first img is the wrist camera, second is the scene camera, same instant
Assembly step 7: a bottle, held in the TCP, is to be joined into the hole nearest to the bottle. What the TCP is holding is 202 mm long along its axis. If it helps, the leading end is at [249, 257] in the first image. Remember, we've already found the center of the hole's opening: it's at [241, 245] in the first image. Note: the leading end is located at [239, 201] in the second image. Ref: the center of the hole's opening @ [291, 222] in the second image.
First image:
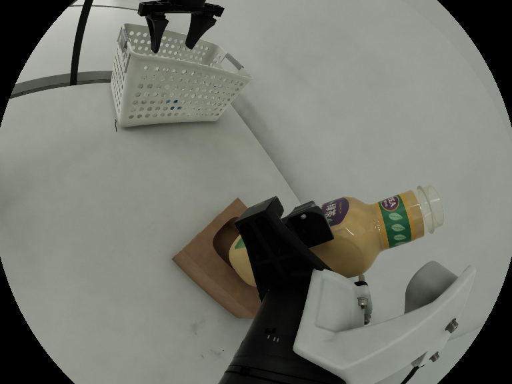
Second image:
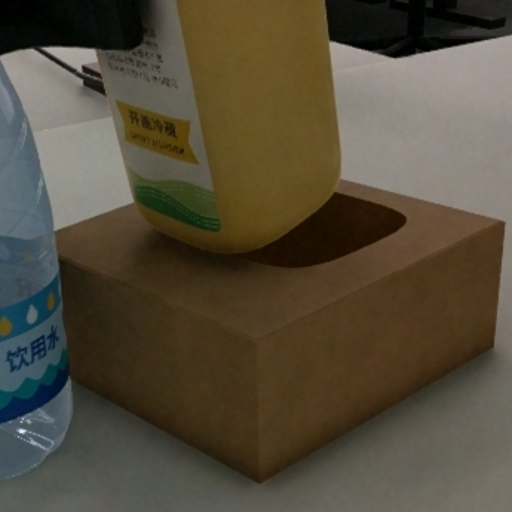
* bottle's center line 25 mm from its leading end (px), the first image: [265, 254]
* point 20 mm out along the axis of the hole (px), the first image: [250, 240]
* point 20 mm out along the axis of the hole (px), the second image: [291, 168]
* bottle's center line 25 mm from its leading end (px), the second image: [228, 138]
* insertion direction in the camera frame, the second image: [0.08, 0.88, 0.46]
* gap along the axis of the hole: 9.4 mm
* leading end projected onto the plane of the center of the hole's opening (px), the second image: [240, 226]
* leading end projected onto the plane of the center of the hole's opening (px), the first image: [244, 258]

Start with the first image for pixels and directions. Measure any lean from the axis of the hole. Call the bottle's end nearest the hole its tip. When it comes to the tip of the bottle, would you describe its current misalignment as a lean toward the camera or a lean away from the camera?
Toward

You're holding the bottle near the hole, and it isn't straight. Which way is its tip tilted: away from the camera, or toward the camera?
toward

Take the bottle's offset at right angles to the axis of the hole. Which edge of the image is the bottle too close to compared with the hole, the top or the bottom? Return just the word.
bottom

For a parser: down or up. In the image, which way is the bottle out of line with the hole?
down

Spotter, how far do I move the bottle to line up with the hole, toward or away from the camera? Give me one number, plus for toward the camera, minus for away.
-4.6 mm

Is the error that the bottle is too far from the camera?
No
